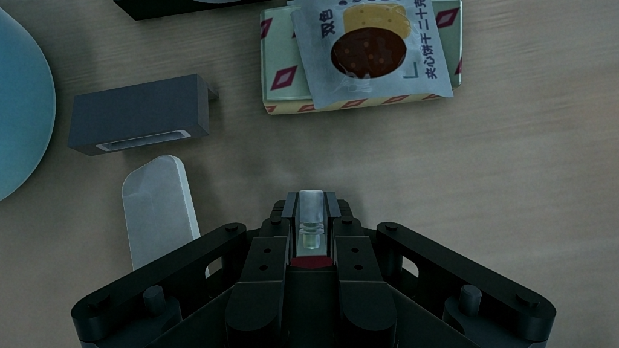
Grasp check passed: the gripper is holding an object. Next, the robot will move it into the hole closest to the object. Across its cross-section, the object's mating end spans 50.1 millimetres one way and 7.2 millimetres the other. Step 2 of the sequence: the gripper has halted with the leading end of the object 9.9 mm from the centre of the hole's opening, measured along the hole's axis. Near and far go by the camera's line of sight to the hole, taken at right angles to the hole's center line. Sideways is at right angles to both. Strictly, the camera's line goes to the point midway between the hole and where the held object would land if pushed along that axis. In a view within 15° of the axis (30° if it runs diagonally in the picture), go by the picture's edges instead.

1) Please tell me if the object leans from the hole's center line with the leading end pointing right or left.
left
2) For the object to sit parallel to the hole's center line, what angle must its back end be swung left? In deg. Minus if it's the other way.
+10
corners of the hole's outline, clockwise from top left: (99, 144), (178, 130), (186, 136), (110, 150)
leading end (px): (149, 164)
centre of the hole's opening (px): (143, 140)
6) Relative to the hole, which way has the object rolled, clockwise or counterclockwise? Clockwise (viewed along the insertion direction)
counterclockwise
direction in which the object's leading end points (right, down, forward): [-0.35, -0.89, 0.29]
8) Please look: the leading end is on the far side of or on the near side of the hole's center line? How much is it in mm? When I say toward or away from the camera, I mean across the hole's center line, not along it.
far side, 16.8 mm
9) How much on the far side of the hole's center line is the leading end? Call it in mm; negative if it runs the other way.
+16.8
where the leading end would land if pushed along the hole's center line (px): (149, 151)
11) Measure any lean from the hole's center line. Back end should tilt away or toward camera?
away
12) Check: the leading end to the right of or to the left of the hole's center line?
right
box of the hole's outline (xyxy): [99, 130, 186, 150]
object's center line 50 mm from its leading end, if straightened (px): (146, 237)
